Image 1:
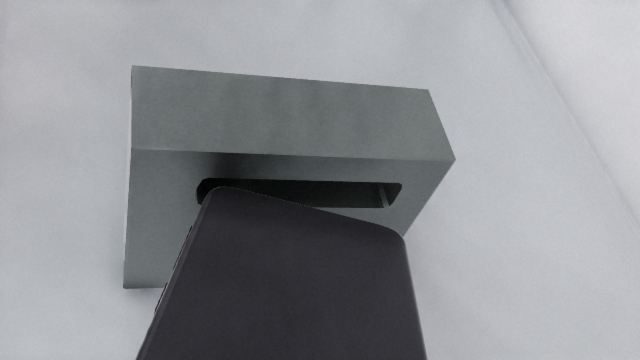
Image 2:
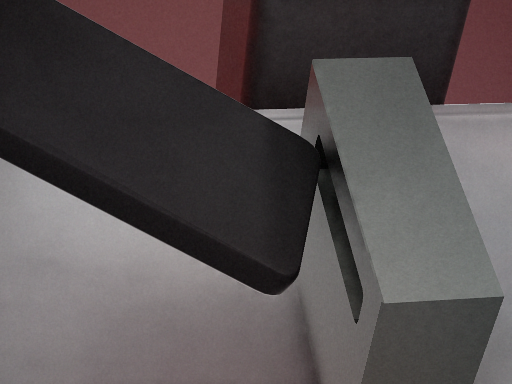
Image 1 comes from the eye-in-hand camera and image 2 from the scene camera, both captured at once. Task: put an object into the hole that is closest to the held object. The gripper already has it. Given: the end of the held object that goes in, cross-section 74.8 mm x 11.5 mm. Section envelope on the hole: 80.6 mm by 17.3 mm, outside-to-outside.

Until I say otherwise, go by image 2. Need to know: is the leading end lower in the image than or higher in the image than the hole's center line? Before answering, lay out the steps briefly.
Leading end at (305, 223), hole at (336, 223)
Gap along the axis ≈ 10.8 mm
Pushed straight in, it lands at (336, 221)
Its miss has a component of 2.3 px up in the image
Scale that way ≈ 2.85 px/mm
Offset = 2.3 / 2.85 = 0.8 mm
=> higher
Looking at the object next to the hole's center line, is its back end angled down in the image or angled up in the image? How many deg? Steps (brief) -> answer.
Leading end at (305, 223)
50 mm back along its center line: (181, 156)
If it were straight, that would be at (163, 229)
The difference has a component of 72.2 px up in the image
At about 2.92 px/mm, that's 72.2 / 2.92 = 24.7 mm
Its back end leans asin(24.7 / 50) = 30° that way, so its leading end points down in the image
=> up, 30°
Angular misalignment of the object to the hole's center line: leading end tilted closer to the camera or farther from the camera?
farther
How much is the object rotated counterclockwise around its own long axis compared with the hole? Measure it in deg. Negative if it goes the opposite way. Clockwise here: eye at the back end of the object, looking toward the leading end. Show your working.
Across its leading end, its midline runs from (298, 231) to (313, 214)
Matched to the hole, that would run from (298, 232) to (313, 213)
So it's rolled about 2° clockwise
=> -2
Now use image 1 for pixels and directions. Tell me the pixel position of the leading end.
(305, 216)
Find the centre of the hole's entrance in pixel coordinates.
(301, 194)
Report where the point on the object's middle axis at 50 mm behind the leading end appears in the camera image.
(298, 297)
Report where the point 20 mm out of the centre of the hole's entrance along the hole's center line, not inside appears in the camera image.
(310, 238)
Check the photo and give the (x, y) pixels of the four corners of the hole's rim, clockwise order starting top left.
(198, 177), (405, 183), (389, 208), (193, 205)
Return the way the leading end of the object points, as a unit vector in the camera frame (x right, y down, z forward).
[0.02, -0.43, 0.90]
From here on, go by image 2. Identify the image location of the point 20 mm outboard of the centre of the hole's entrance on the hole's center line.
(280, 226)
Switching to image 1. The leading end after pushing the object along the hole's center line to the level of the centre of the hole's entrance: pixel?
(301, 193)
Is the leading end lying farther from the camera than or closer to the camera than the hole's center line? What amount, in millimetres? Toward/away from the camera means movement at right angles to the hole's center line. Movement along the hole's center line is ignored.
closer, 0.8 mm
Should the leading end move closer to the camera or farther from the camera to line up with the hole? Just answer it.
farther
